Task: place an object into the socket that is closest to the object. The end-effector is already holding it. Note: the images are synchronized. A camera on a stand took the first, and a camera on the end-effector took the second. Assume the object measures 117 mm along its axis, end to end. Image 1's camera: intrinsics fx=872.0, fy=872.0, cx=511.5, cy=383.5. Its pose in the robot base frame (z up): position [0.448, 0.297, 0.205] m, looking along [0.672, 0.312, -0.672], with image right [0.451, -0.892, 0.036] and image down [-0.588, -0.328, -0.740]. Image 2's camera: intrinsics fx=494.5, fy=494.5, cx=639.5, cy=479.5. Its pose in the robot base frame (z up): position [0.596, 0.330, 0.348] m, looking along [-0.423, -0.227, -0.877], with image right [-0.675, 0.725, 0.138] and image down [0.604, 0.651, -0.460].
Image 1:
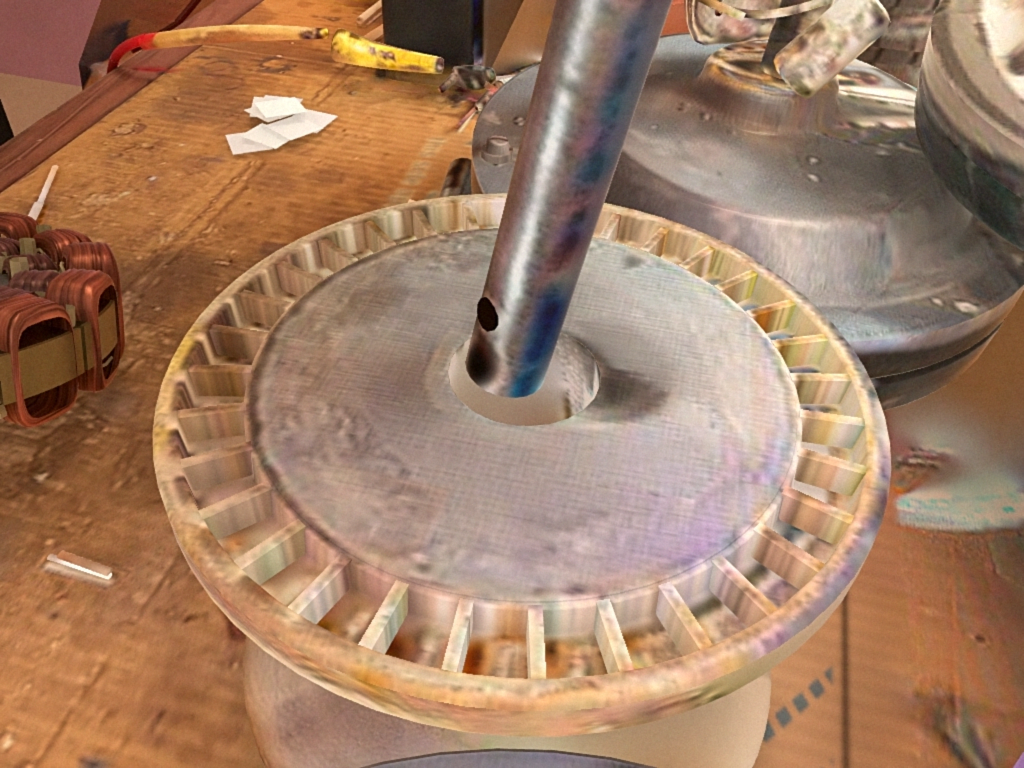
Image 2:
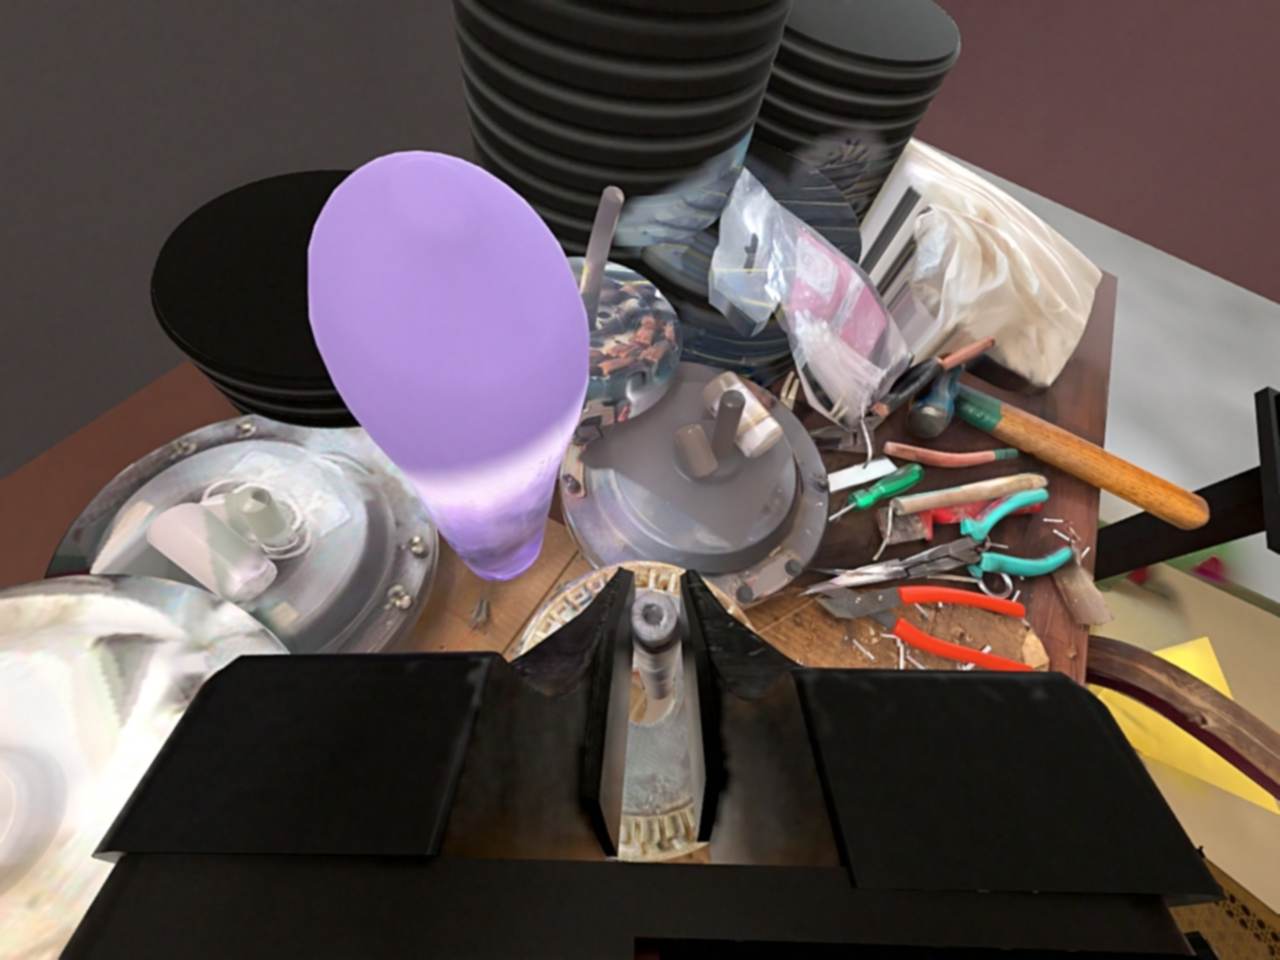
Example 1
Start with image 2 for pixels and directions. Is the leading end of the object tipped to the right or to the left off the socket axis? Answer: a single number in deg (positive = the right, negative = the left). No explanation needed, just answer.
+10
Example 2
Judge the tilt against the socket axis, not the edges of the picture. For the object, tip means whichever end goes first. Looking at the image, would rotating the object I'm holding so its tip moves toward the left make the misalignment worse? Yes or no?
No
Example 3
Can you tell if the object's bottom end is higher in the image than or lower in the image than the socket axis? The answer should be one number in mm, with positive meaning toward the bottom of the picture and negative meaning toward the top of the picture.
-3.3
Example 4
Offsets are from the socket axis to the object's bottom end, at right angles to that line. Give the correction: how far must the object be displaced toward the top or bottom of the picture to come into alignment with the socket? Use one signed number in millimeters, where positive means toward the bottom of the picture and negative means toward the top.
+3.3 mm
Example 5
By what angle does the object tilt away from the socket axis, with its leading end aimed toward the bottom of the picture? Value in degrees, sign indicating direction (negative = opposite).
+3
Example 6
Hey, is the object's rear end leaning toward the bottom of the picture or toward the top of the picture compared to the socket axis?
Up
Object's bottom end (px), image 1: (504, 370)
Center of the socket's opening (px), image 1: (524, 372)
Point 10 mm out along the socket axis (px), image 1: (527, 328)
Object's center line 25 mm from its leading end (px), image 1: (539, 251)
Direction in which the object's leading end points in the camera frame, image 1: [-0.22, 0.72, 0.66]
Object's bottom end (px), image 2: (657, 683)
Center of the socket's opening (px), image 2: (646, 692)
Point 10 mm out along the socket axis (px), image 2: (649, 690)
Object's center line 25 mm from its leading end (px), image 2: (657, 674)
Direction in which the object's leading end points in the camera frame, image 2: [0.04, 0.51, 0.86]
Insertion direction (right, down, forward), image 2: [-0.14, 0.46, 0.88]
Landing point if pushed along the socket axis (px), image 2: (656, 684)
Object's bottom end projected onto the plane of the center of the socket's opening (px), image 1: (503, 388)
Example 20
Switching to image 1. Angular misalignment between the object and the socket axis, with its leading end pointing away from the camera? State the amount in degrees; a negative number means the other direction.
0
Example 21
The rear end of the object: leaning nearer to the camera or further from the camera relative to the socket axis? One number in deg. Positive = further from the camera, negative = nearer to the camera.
0
